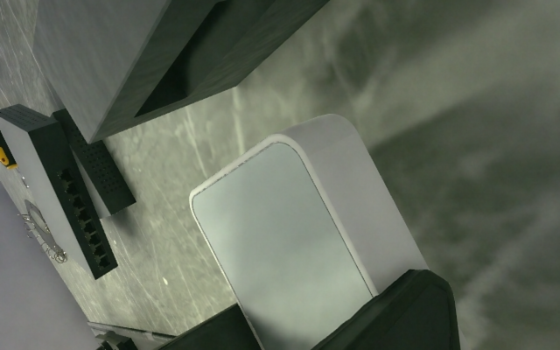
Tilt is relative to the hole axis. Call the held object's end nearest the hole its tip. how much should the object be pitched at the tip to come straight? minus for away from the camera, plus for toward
+5°
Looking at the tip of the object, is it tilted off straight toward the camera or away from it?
Away
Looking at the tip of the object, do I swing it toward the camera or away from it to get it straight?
Toward
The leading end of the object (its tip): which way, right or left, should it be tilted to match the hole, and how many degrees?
Left, 3°
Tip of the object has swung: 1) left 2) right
2
